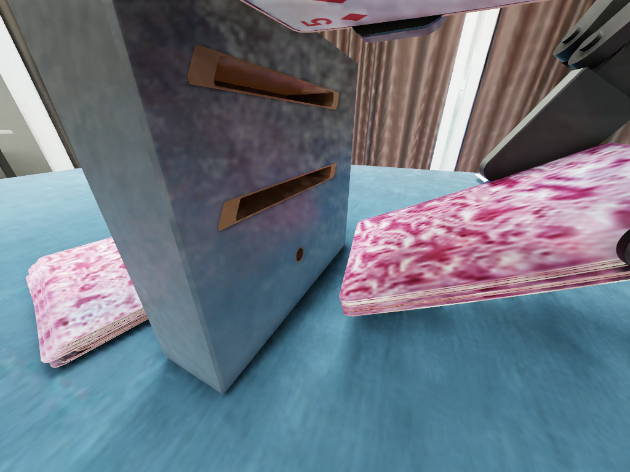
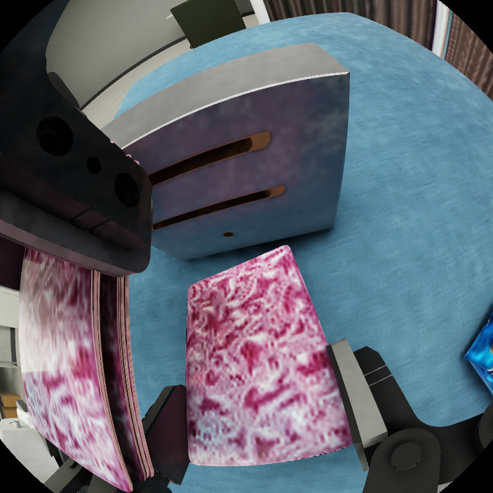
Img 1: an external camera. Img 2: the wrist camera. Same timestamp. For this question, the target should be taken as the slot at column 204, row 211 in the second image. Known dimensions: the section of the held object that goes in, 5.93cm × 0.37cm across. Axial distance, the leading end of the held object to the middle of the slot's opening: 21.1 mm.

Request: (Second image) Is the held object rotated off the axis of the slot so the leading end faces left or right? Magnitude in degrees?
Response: 1° right
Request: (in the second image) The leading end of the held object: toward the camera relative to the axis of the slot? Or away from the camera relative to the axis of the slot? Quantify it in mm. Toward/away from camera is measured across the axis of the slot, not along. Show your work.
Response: The second image: leading end at (234, 268), slot at (204, 211)
The first image: leading end at (351, 255), slot at (297, 185)
Let g be the gap along the axis, d the offset away from the second image's camera, and s the offset to the right in the second image
s ≈ 12.1 mm
In the second image it looks 29.0 mm out along the axis: 0.85 g + 0.52 d - 0.04 s = 29.0
In the first image it looks 23.3 mm across the axis (down is positive): 0.99 d + 0.11 s = 23.3
Solving: g = 21.1 mm, d = 22.2 mm
Answer: 22.2 mm away
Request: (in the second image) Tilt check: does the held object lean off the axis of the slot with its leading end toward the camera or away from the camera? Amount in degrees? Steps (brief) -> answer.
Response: If it were straight, the held object would be seen about 74° from end-on
It's seen about 46° from end-on
Its back end leans 74 - 46 = 28° toward the camera, so its leading end points away from the camera
Answer: 28° away
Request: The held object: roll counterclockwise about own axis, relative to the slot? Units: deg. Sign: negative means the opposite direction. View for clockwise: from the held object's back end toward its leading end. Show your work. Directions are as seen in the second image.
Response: Across its leading end, its midline runs from (187, 287) to (287, 245)
Matched to the slot, that would run from (185, 285) to (289, 248)
So it's rolled about 4° counterclockwise
Answer: +4
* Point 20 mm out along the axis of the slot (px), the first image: (351, 192)
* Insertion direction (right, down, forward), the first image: [-0.89, -0.20, 0.40]
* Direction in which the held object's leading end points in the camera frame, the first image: [-0.86, 0.28, 0.42]
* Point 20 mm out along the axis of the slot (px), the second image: (206, 253)
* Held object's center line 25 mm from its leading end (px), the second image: (239, 310)
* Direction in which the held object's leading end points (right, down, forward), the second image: [-0.13, -0.65, 0.75]
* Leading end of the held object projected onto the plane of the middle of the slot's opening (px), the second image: (230, 230)
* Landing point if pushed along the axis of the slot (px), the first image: (303, 243)
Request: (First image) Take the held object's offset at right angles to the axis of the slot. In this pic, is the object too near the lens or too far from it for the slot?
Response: Too far
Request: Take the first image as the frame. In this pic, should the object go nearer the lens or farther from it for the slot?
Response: Nearer
